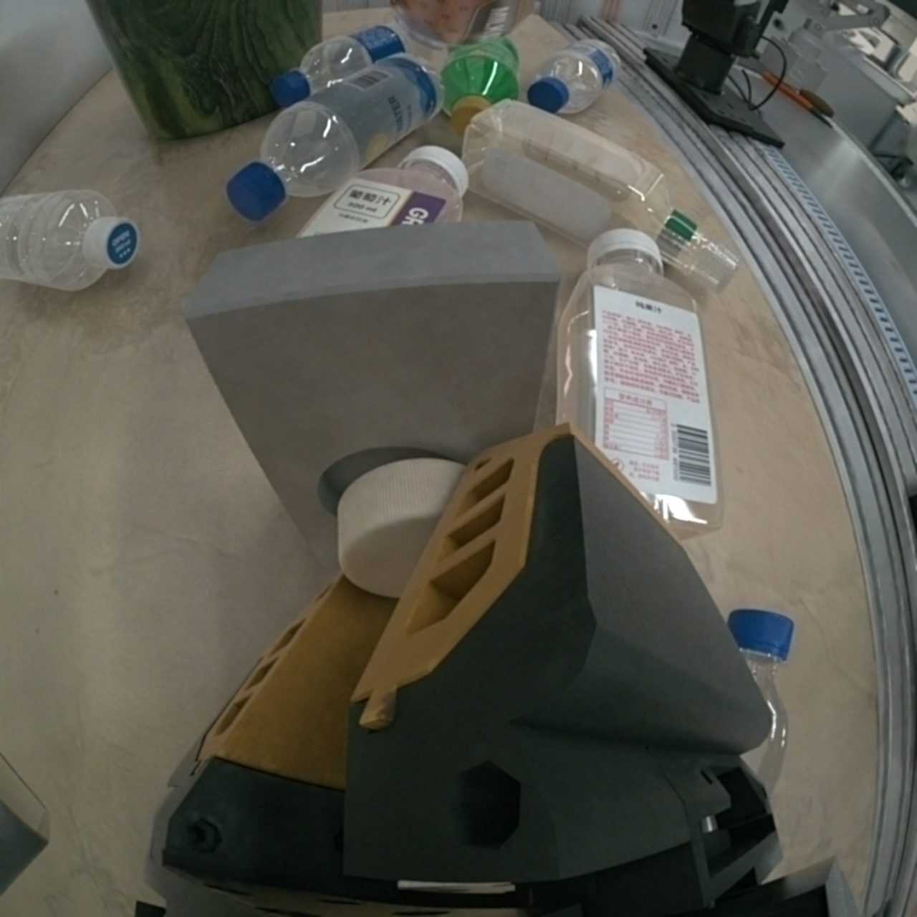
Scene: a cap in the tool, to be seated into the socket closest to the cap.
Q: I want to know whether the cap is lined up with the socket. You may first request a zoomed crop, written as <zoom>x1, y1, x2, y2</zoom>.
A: <zoom>180, 300, 500, 620</zoom>
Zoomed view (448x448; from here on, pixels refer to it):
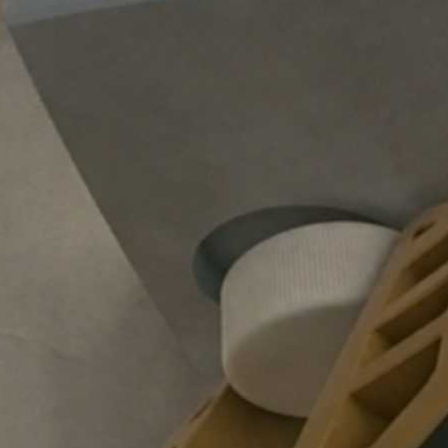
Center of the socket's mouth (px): (302, 273)
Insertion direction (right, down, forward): [-0.09, -0.80, 0.60]
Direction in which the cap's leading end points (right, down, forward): [-0.15, -0.73, 0.67]
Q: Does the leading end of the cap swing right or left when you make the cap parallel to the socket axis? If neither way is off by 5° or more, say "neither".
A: neither
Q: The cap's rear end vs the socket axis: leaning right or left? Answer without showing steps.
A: Right
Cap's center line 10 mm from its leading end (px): (338, 349)
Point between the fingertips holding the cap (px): (353, 318)
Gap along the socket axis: 4.4 mm
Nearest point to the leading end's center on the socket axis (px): (302, 296)
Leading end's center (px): (332, 297)
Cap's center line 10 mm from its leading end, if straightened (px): (334, 352)
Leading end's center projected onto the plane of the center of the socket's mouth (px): (331, 274)
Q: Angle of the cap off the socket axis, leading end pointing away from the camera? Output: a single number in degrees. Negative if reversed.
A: 6
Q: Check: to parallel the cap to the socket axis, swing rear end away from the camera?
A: Yes
